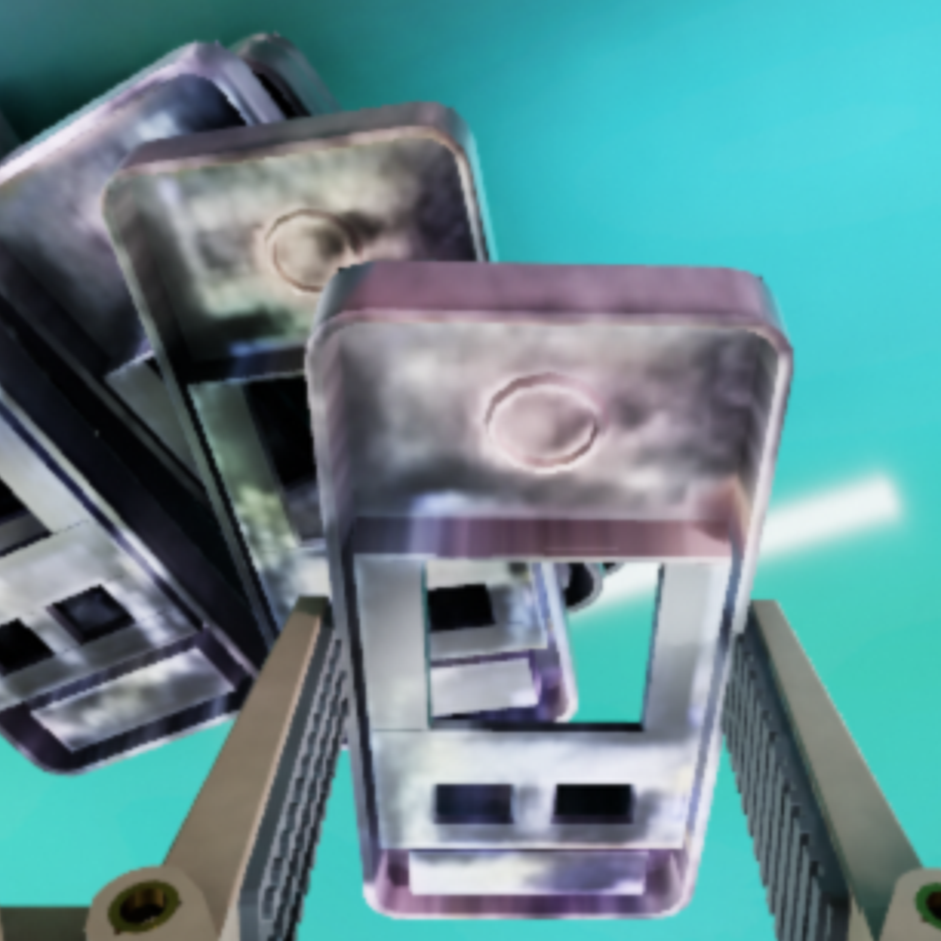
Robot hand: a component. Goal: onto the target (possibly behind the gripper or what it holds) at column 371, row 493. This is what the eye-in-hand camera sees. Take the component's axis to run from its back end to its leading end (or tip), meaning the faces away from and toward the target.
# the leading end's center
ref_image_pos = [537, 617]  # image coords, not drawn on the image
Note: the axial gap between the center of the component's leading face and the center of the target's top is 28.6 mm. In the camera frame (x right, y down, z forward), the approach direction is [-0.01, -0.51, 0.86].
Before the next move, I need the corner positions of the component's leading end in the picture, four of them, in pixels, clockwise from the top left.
[317, 252], [782, 261], [679, 853], [376, 853]
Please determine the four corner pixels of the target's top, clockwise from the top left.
[79, 172], [462, 116], [585, 728], [307, 758]
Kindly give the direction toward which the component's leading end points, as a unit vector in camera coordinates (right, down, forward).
[-0.02, -0.57, 0.82]
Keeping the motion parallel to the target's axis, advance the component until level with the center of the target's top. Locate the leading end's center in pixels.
[537, 493]
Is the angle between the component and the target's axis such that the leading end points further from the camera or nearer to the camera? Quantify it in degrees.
4 deg nearer
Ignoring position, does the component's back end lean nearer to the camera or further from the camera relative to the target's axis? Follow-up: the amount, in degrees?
4 deg further
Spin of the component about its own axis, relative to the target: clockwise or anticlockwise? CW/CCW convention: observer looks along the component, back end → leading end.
Clockwise
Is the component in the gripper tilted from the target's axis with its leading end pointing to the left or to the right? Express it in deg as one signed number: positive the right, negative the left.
-1
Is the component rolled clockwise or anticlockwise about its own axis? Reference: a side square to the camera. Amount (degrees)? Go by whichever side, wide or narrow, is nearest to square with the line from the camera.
2 deg clockwise
